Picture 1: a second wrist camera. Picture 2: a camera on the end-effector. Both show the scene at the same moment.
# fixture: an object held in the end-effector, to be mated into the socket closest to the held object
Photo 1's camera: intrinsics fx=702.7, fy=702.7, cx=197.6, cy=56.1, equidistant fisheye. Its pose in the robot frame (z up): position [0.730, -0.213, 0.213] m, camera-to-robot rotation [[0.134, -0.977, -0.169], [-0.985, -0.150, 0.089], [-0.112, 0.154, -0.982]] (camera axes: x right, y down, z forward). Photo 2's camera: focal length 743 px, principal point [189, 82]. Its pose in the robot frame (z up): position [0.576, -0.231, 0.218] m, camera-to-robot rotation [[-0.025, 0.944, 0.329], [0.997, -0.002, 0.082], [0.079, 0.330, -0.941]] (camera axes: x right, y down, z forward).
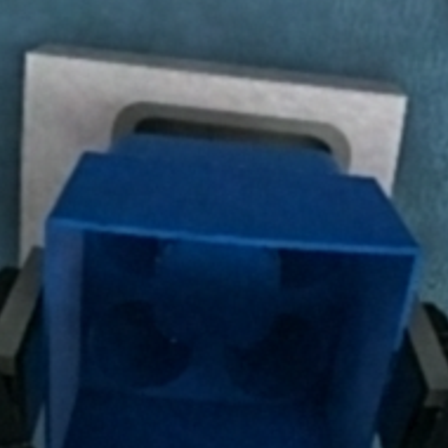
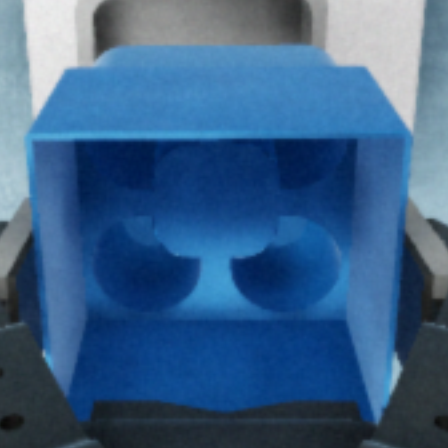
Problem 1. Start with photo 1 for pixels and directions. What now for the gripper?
Swing the object's back end 5.8° left, pivoting on its leading end. Shift the object 5.3 mm away from the camera. Then slide it straight in.
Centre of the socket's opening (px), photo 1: [221, 225]
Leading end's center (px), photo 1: [214, 252]
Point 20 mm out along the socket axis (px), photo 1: [215, 253]
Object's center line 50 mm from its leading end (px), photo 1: [217, 368]
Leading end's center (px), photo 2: [214, 160]
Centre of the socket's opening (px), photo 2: [203, 96]
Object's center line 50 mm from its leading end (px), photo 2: [217, 274]
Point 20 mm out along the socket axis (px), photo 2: [211, 123]
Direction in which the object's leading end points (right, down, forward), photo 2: [0.02, -0.32, 0.95]
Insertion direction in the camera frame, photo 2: [-0.08, -0.33, 0.94]
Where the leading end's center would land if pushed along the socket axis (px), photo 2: [202, 114]
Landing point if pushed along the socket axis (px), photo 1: [224, 208]
